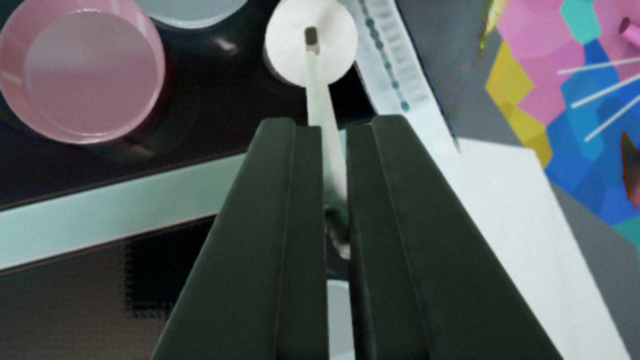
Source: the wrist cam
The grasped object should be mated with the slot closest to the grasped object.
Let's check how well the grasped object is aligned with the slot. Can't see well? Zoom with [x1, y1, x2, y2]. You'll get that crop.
[260, 0, 360, 100]
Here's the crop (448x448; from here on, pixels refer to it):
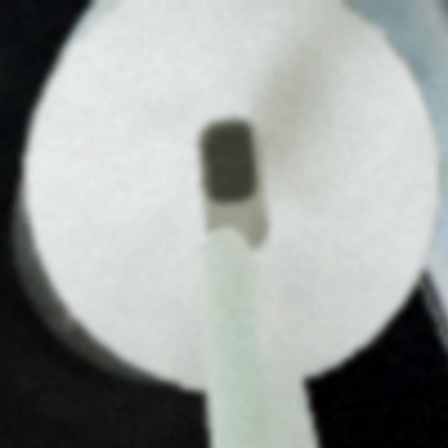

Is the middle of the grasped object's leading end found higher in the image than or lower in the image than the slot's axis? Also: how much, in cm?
lower, 0.34 cm

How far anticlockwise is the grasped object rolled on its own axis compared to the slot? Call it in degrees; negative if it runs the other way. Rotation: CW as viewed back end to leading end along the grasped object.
24
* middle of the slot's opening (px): (233, 186)
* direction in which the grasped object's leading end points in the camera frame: [-0.03, -0.35, 0.93]

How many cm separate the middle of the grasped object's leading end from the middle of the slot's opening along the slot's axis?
Unclear from nearly end-on: probably 1.60 to 3.70 cm. A look from the side would help.
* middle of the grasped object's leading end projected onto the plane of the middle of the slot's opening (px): (236, 234)
